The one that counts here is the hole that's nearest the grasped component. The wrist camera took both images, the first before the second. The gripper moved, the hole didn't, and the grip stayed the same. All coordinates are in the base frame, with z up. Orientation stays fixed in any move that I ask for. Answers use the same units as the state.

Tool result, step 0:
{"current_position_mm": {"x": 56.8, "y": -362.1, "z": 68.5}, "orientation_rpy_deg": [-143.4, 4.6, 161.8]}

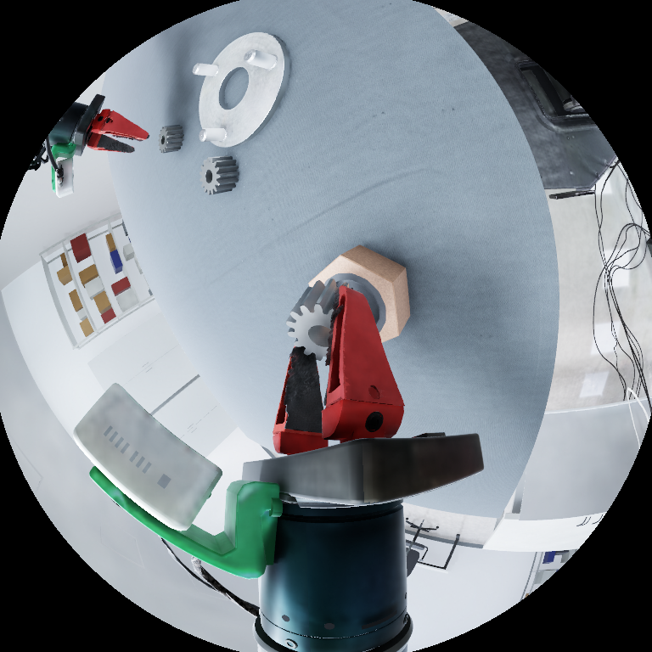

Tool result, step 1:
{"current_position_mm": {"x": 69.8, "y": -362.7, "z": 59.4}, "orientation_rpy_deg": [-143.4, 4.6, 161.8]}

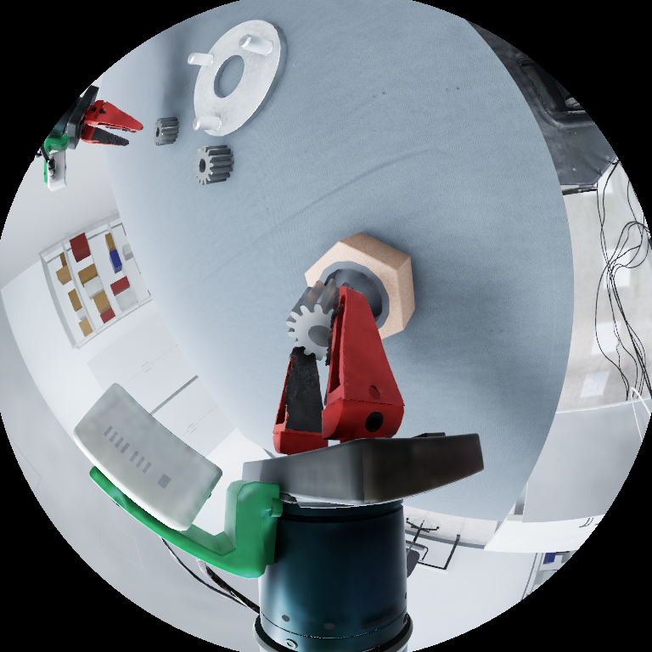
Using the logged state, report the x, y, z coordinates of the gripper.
{"x": 69.8, "y": -362.7, "z": 59.4}

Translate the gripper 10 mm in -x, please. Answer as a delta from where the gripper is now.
{"x": -10.0, "y": 0.0, "z": 0.0}
